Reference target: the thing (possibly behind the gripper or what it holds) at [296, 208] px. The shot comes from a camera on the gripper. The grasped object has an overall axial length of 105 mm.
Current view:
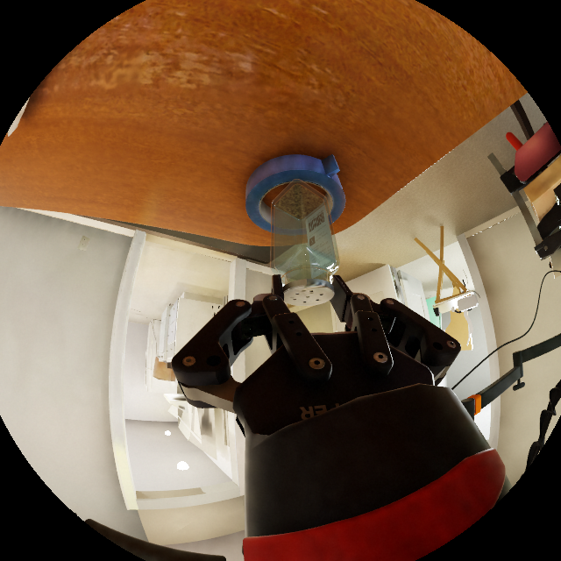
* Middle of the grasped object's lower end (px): [298, 199]
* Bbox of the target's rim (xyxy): [260, 182, 331, 228]
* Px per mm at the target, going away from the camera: 0.6
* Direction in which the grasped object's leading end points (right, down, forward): [-0.01, -0.89, 0.46]
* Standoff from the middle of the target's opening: 3.5 mm
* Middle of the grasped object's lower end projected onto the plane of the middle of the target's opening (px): [298, 196]
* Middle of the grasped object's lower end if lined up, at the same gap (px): [296, 210]
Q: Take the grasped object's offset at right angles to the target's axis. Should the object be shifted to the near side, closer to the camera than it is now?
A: No
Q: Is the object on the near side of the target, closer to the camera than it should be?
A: Yes
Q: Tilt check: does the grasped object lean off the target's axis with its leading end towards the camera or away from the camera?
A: Away
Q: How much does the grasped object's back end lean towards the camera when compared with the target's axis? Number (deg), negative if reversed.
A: 5.0
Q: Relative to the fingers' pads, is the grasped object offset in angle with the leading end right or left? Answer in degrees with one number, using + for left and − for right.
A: -0.6
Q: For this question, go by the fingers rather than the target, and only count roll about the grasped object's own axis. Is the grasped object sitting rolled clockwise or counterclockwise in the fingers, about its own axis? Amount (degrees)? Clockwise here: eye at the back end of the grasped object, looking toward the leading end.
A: 33.3° clockwise
